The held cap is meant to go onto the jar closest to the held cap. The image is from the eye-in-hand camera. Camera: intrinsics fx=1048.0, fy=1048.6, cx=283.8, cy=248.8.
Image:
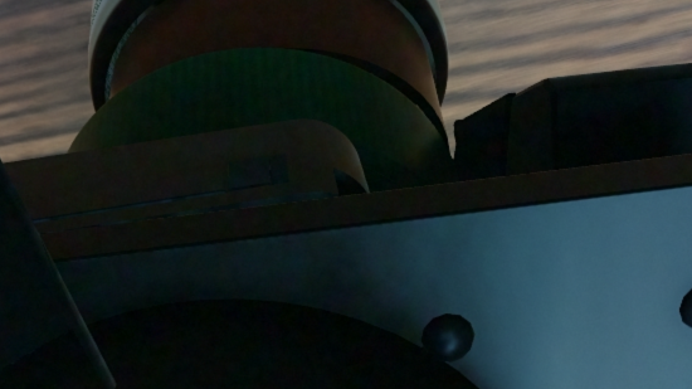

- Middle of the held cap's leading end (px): x=258, y=230
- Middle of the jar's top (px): x=279, y=182
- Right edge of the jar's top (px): x=451, y=168
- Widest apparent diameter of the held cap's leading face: 410 px
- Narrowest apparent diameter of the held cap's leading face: 325 px
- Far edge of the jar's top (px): x=287, y=287
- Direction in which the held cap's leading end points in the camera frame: [-0.05, -0.62, 0.78]
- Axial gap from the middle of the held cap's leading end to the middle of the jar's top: 10.0 mm
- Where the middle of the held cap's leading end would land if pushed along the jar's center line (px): x=255, y=186
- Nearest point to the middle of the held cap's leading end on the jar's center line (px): x=283, y=226
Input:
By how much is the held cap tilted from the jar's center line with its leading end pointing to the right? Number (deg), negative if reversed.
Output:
1
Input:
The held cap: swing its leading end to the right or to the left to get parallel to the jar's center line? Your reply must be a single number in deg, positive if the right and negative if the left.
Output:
-1
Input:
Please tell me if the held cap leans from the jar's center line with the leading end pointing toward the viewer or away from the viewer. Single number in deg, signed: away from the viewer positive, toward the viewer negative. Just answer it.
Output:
12
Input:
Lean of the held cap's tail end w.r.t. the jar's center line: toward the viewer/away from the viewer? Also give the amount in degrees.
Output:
12° toward
